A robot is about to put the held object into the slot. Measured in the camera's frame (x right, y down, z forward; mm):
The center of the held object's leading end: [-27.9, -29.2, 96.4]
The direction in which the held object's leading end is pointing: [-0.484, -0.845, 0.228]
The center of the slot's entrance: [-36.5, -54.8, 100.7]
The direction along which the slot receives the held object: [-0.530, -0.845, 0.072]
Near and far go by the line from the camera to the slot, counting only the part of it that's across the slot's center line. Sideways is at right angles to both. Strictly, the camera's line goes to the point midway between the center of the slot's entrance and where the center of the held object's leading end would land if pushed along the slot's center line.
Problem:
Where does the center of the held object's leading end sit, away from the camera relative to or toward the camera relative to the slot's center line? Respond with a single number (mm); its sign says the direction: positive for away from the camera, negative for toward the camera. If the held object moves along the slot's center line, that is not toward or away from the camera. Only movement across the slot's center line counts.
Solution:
-2.0
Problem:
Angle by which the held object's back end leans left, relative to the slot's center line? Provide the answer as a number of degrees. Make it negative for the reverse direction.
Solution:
2.7
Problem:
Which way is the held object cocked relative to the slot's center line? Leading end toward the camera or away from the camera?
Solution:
Away
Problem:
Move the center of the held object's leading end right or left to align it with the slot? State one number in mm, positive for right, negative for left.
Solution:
6.4
